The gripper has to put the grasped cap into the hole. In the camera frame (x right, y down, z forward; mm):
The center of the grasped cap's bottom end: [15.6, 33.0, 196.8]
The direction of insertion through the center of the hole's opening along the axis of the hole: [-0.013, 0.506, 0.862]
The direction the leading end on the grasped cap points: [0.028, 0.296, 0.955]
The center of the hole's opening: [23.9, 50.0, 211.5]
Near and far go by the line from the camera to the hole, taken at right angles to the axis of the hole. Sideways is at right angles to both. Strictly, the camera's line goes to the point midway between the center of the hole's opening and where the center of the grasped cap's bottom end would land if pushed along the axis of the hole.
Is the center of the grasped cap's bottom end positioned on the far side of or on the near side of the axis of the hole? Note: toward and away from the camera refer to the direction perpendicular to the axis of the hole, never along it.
far side
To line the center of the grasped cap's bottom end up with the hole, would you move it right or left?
right
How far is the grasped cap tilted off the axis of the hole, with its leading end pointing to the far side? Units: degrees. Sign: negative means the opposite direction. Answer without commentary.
13.3
